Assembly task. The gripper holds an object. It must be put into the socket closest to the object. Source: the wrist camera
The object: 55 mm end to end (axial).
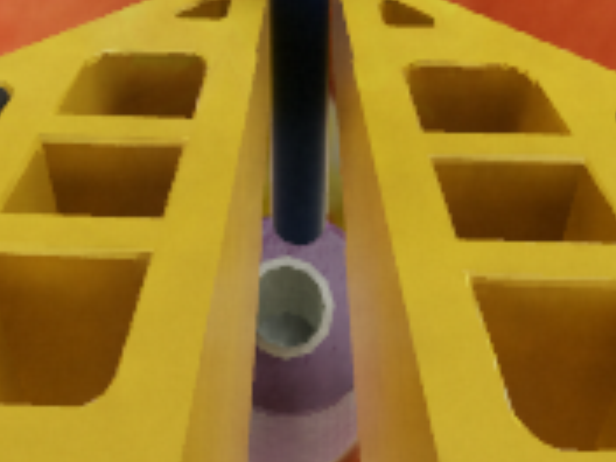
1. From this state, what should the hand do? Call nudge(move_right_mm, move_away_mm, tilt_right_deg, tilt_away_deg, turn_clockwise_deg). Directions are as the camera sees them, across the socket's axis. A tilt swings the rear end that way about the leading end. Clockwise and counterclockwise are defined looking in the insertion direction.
nudge(-1.5, -2.5, 0, -5, 0)
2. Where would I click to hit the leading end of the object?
(298, 222)
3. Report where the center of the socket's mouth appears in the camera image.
(286, 304)
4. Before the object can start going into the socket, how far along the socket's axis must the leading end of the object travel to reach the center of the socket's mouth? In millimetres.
13.3 mm
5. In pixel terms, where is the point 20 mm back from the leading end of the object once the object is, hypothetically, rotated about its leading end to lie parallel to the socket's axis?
(300, 113)
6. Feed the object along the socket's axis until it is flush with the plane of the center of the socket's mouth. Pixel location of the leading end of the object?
(298, 285)
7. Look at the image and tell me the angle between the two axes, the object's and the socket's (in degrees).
5
